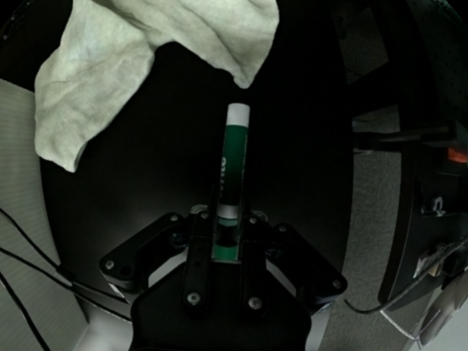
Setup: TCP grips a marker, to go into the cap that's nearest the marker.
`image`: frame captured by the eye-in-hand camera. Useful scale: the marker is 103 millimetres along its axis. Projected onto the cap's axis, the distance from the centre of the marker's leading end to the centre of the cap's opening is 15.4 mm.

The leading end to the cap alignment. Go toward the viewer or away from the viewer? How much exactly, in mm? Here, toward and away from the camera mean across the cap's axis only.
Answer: Can't tell exactly from this view: probably between 7.0 mm toward and 3.0 mm away. A closer look or another angle would help.
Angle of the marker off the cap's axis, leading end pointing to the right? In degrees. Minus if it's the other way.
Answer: -1
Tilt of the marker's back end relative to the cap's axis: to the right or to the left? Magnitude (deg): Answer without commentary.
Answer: 1° right
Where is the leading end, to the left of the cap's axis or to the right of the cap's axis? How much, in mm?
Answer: 0.3 mm left
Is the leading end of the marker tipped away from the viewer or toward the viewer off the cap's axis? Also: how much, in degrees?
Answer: 0°
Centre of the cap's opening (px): (226, 242)
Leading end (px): (227, 226)
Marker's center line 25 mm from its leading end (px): (230, 198)
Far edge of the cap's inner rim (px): (226, 239)
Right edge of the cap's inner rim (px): (236, 243)
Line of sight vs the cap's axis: 67°
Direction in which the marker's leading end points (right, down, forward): [-0.10, 0.98, 0.14]
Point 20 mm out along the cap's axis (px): (228, 221)
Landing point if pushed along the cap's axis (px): (226, 243)
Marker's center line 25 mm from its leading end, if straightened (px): (229, 198)
